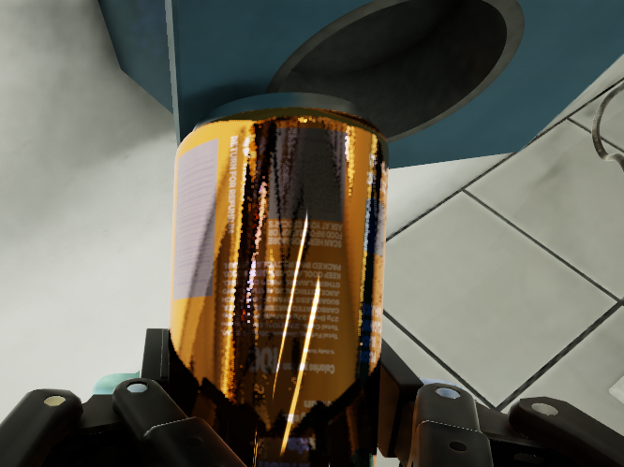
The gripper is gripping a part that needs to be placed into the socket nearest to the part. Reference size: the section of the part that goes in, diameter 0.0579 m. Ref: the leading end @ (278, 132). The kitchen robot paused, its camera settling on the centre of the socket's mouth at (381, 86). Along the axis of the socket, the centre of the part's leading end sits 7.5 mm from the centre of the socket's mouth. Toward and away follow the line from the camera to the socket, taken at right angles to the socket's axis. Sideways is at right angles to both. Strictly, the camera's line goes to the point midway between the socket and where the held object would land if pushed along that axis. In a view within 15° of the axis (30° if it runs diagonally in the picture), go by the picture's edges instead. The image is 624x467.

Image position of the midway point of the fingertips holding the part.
(256, 352)
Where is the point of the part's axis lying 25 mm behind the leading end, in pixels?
(275, 221)
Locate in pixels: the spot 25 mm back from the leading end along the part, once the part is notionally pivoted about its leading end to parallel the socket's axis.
(291, 215)
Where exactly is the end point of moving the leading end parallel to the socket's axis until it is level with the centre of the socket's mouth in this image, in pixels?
(274, 108)
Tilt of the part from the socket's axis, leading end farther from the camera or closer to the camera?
Closer
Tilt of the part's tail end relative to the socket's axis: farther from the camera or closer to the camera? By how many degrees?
7° farther
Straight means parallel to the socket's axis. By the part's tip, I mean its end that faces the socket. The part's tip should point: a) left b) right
a
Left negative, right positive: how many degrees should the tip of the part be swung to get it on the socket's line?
-12°
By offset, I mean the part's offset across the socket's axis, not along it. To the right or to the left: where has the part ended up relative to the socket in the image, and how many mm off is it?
To the left, 28.5 mm
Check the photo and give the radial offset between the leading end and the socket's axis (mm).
29.2
